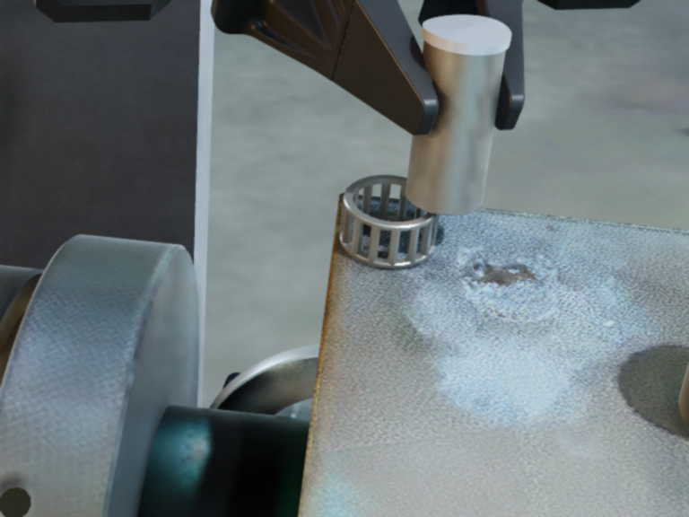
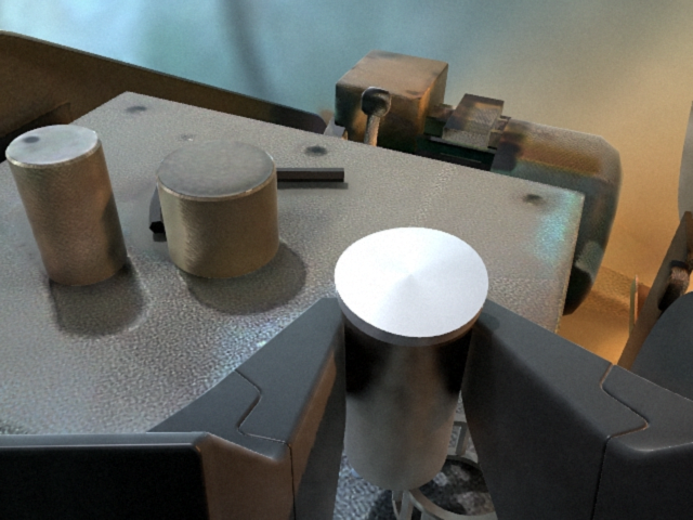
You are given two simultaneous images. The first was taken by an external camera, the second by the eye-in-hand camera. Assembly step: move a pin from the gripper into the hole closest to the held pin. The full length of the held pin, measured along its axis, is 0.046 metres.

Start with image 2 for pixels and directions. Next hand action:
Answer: Tilt the pin's tail end 6° away from the camera, pivoting on its lower end. Shift the pin 13.1 mm right. Then slide it straight in.
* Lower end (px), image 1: x=443, y=198
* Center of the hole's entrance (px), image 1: x=392, y=199
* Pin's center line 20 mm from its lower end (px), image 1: x=453, y=127
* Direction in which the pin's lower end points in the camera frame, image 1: [-0.09, 0.87, 0.48]
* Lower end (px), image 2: x=395, y=442
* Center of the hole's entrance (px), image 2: x=462, y=465
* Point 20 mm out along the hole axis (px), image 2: x=480, y=396
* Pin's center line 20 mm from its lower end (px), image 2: x=401, y=381
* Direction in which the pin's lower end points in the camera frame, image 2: [0.01, 0.72, 0.69]
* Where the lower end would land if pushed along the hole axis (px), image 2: x=395, y=446
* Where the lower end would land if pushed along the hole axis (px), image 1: x=443, y=202
